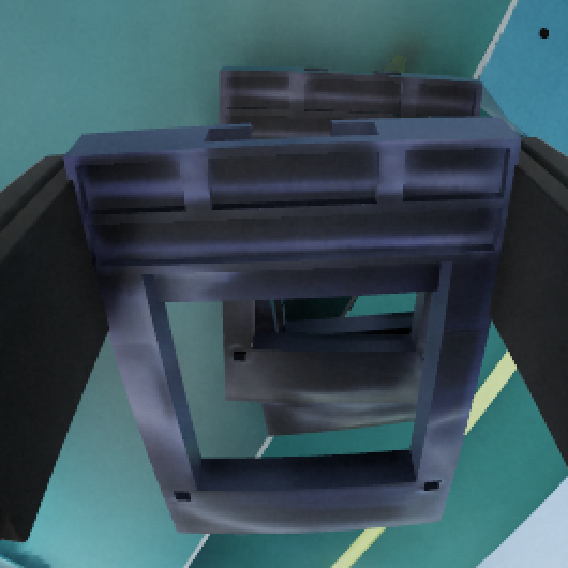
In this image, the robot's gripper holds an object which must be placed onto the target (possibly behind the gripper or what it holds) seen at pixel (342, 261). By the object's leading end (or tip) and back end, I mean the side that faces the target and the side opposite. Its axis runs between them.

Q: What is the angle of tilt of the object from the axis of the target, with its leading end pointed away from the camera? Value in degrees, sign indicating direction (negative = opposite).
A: -7

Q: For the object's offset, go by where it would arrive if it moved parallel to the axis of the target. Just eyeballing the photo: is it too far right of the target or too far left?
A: It's too far left.

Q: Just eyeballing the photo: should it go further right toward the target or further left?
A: It should go further right.

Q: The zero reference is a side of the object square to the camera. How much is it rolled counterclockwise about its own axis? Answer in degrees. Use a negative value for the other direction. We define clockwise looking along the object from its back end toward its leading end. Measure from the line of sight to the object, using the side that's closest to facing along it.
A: 0

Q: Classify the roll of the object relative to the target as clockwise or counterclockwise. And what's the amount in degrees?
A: Counterclockwise, 4°

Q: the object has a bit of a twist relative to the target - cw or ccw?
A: ccw
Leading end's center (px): (301, 365)
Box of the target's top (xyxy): [217, 68, 484, 403]
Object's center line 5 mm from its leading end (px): (302, 388)
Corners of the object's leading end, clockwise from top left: (83, 133), (499, 115), (433, 491), (181, 502)
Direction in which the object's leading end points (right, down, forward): [-0.03, -0.47, 0.88]
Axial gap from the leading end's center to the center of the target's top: 37.6 mm
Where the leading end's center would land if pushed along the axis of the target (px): (298, 260)
